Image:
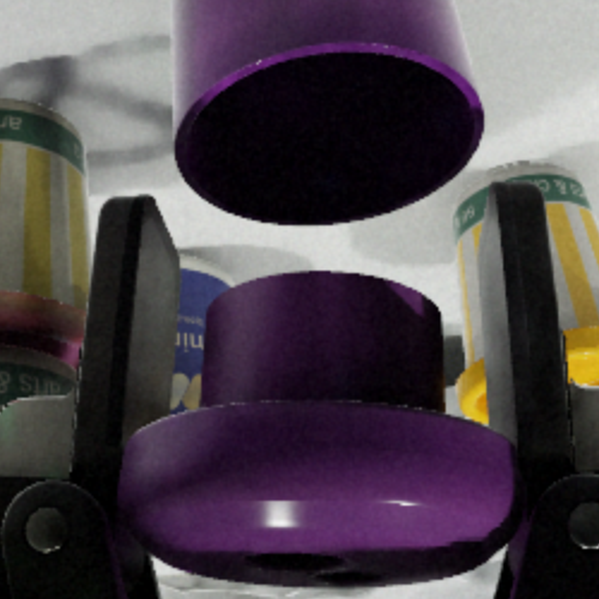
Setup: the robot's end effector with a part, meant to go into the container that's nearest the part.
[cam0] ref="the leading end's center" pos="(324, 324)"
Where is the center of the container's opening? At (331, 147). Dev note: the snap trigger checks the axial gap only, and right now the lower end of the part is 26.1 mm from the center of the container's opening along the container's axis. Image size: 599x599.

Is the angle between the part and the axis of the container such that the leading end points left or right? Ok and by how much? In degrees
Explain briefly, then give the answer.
Leading end at (324, 324)
30 mm back along its center line: (319, 568)
If it were straight, that would be at (352, 567)
The difference has a component of 33.4 px left
At about 8.94 px/mm, that's 33.4 / 8.94 = 3.7 mm
Its tail end leans asin(3.7 / 30) = 7° that way, so its leading end points right
Final answer: 7° right

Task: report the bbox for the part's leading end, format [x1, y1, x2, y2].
[206, 270, 442, 367]

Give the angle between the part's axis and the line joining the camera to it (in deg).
66

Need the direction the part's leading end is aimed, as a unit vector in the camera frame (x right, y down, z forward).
[0.02, -0.89, 0.45]

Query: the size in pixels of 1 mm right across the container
7.3

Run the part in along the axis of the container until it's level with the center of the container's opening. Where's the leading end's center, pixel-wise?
(303, 150)

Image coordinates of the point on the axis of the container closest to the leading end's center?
(355, 321)

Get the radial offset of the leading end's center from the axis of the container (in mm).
3.8
